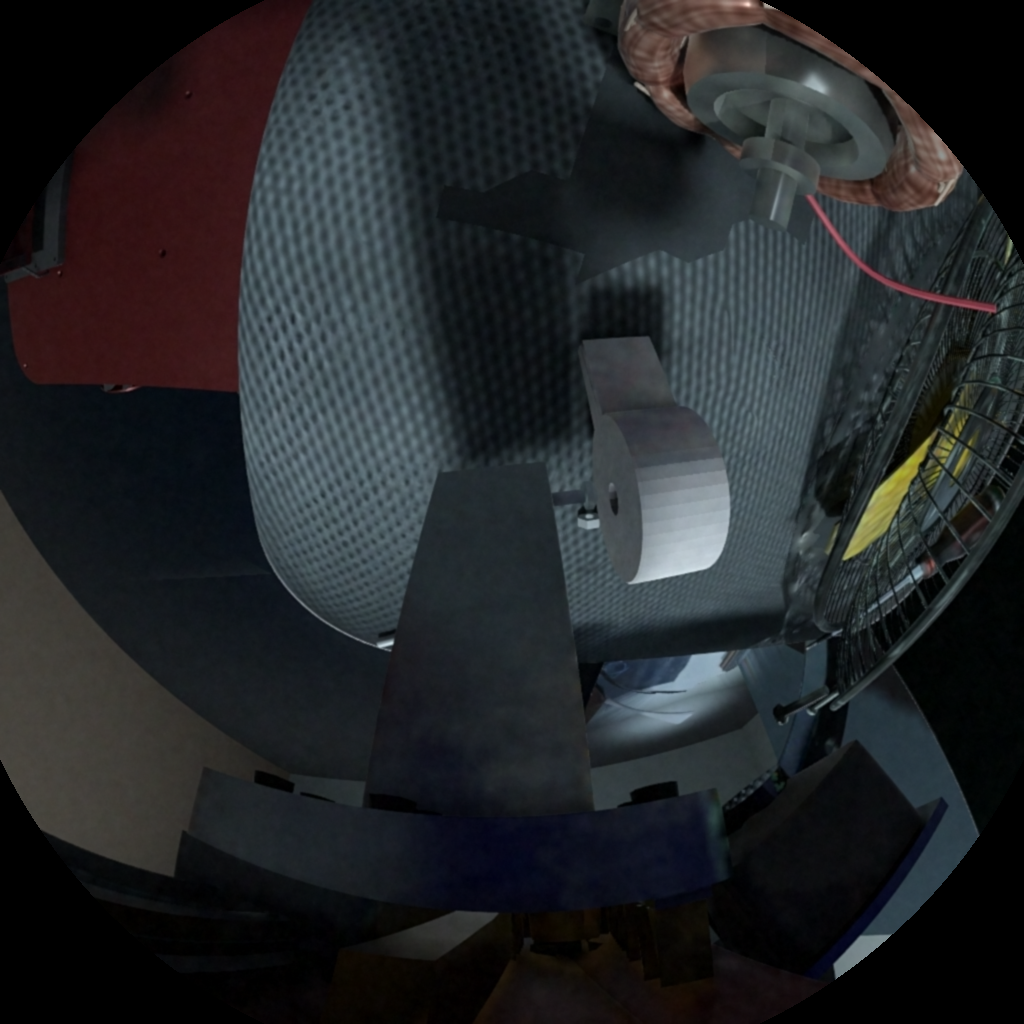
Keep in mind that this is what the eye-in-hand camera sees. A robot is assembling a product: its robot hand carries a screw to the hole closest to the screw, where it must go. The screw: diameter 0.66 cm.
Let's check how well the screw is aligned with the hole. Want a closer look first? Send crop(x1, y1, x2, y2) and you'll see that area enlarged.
crop(530, 440, 640, 550)
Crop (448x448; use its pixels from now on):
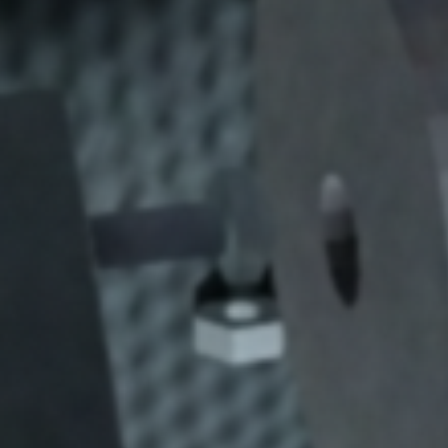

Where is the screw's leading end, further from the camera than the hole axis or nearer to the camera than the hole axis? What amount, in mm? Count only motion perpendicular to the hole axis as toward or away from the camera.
3 mm nearer

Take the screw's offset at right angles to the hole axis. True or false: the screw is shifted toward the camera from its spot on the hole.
True
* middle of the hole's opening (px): (340, 241)
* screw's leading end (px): (269, 220)
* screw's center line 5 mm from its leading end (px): (181, 231)
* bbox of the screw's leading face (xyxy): [255, 163, 283, 278]
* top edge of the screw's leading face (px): (261, 162)
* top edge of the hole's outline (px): (329, 173)
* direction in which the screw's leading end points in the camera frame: [0.99, -0.12, -0.01]
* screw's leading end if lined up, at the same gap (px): (262, 252)
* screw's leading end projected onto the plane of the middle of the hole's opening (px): (348, 209)
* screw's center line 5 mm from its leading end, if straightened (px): (182, 233)
